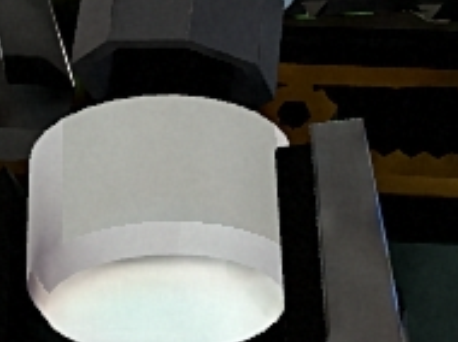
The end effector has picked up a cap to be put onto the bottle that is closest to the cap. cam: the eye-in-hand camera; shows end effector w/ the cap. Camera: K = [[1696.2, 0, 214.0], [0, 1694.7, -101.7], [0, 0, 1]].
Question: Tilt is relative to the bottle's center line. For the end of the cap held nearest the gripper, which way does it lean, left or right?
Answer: right
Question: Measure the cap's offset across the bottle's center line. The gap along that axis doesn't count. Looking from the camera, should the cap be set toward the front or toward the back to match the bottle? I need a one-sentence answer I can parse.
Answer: It should be set toward the front.
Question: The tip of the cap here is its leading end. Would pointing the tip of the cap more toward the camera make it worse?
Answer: No
